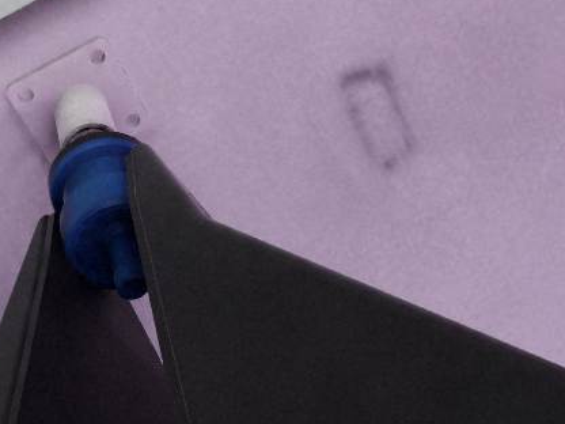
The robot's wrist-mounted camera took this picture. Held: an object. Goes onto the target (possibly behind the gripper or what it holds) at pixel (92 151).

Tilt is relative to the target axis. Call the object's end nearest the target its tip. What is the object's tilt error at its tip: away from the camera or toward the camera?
The tip is off by 5° toward the camera.
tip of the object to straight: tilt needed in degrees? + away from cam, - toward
+5°
